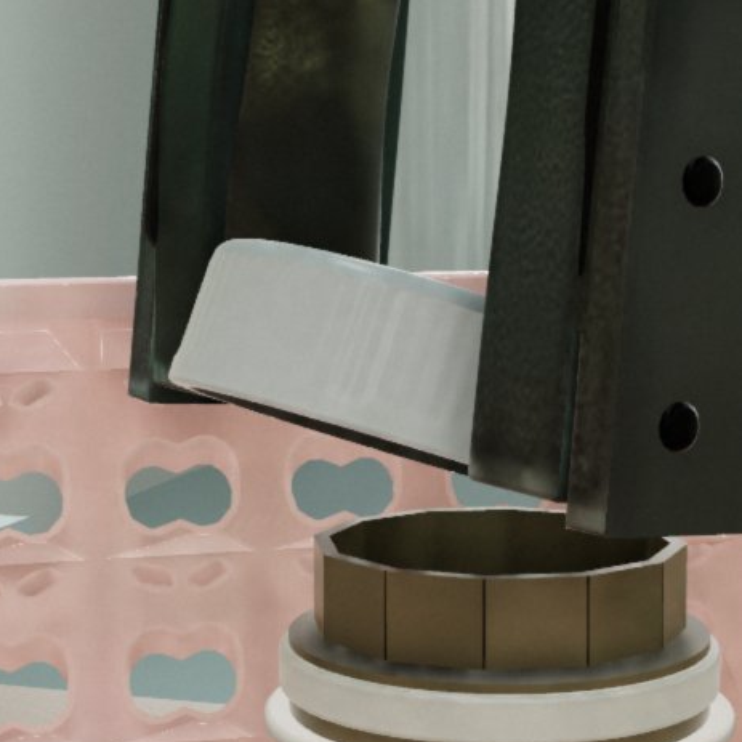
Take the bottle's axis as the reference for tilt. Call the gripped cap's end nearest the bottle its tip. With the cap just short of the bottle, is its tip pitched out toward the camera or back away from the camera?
Out toward the camera
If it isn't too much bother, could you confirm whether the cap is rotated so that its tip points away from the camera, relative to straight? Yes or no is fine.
No
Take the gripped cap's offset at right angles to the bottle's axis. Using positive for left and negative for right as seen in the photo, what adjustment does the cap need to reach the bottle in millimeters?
-9.9 mm
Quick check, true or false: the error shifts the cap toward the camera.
True
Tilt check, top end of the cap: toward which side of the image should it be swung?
Left
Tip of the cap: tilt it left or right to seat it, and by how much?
Right by 16°
